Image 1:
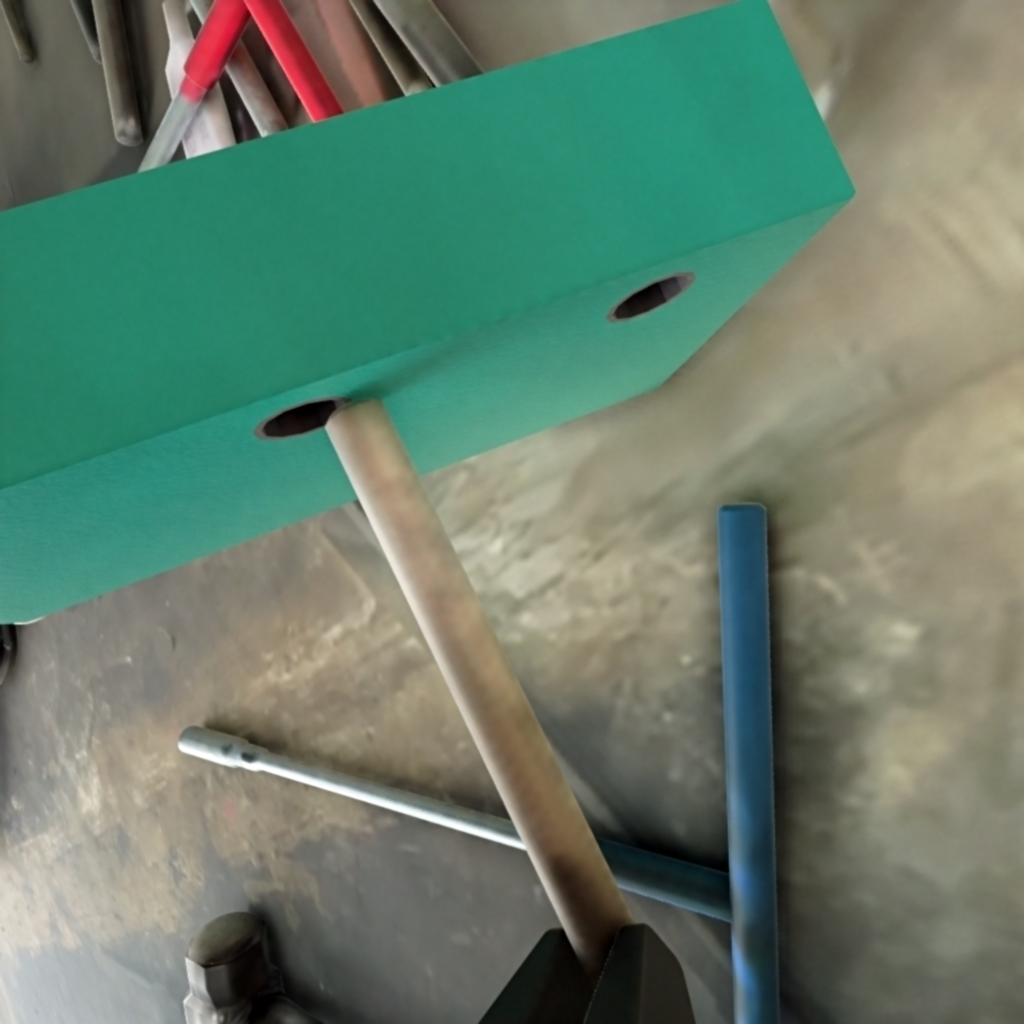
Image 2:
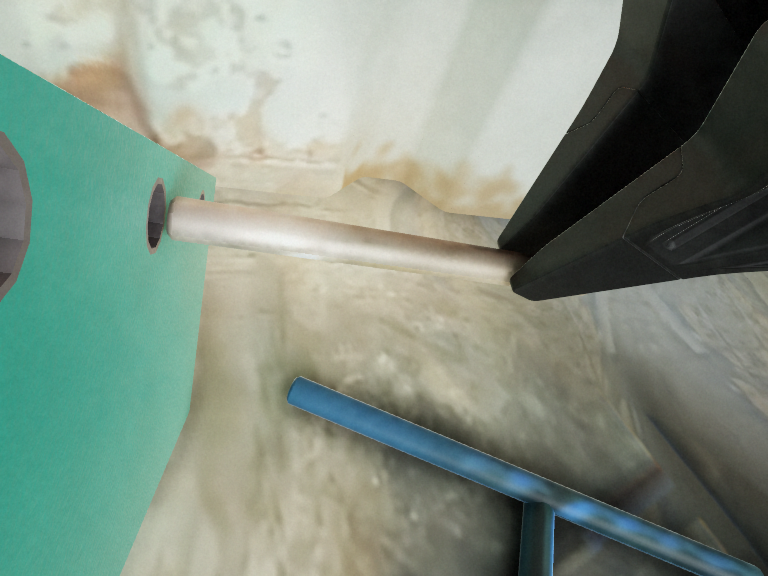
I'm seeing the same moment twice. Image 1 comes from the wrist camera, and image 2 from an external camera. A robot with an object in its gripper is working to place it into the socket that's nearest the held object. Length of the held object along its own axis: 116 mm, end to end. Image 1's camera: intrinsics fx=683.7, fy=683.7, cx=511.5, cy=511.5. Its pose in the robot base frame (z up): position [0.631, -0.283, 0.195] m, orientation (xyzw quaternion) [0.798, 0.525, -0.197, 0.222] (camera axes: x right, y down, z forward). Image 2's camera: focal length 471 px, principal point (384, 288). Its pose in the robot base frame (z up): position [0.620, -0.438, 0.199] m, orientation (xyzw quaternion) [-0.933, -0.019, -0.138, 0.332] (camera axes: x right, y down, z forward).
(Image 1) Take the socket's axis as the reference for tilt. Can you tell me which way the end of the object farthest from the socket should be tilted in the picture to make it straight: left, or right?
Left
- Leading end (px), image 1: (351, 409)
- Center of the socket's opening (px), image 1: (305, 419)
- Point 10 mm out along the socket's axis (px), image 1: (327, 478)
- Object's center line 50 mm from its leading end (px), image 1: (490, 698)
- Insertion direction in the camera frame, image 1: [-0.37, -0.92, 0.08]
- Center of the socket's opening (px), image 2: (156, 216)
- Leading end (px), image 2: (169, 217)
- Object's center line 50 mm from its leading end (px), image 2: (380, 248)
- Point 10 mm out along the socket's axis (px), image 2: (207, 224)
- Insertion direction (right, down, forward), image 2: [-0.96, -0.13, -0.24]
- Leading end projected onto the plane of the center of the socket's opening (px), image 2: (164, 216)
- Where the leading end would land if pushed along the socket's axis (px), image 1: (349, 403)

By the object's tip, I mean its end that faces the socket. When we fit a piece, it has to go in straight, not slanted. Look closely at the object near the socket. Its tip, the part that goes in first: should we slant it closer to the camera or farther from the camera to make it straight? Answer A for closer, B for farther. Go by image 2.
B

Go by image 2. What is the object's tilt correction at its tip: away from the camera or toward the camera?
The tip needs 4° away from the camera.
